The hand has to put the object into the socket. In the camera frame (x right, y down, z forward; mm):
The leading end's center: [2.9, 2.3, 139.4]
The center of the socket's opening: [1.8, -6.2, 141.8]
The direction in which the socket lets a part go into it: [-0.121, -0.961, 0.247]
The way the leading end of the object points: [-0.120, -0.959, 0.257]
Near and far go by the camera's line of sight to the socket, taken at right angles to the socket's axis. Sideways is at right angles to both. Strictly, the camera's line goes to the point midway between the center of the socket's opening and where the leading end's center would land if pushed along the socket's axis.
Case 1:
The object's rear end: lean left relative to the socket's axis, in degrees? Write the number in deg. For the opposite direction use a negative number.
0
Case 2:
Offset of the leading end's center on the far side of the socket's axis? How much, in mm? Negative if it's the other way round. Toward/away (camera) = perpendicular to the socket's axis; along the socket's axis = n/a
0
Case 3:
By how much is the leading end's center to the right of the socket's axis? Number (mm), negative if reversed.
0
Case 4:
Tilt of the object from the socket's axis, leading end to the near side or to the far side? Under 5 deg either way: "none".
none
